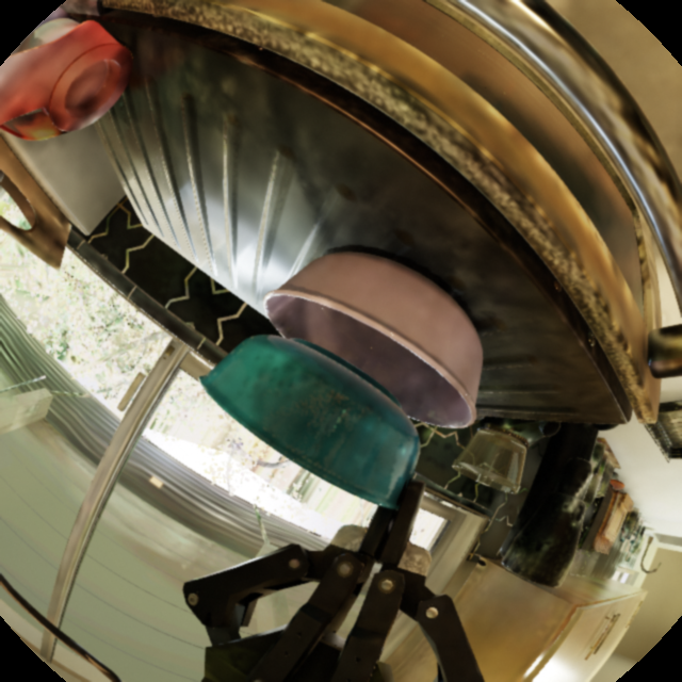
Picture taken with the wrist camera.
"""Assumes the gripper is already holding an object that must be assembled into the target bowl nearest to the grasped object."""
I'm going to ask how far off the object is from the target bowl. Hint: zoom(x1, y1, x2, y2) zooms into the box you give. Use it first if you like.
zoom(170, 170, 520, 520)
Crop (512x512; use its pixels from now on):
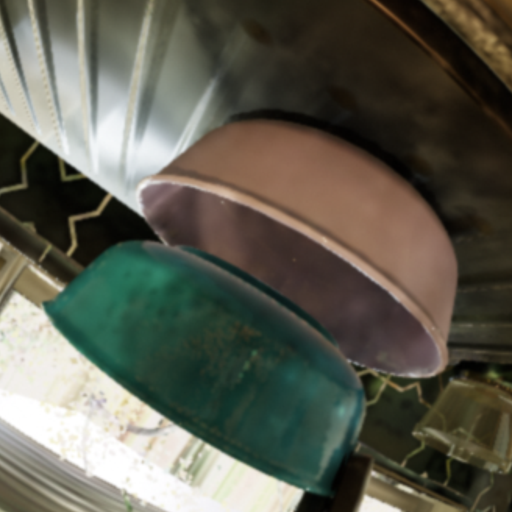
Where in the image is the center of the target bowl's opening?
(280, 292)
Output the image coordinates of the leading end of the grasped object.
(254, 301)
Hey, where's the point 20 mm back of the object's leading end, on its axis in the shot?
(223, 350)
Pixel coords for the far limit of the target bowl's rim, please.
(263, 316)
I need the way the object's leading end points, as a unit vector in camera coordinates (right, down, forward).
[0.53, -0.81, 0.27]
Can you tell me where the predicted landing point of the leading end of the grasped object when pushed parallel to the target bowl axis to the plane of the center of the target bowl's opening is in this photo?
(262, 288)
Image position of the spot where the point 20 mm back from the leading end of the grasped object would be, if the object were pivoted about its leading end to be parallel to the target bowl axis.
(224, 350)
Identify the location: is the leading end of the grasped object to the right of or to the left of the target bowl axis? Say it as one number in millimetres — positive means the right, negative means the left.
-6
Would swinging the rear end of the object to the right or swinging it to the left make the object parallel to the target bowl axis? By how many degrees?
1.2 degrees right
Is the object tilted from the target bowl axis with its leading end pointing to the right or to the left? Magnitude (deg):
1.2 degrees right
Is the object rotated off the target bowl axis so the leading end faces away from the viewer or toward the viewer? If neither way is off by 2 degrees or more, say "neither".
neither
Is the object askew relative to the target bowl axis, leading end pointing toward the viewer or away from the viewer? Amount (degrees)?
1.0 degrees toward
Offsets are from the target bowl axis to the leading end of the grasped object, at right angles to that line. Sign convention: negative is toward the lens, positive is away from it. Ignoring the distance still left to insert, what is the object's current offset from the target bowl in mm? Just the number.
8
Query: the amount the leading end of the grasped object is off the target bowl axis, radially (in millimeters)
10
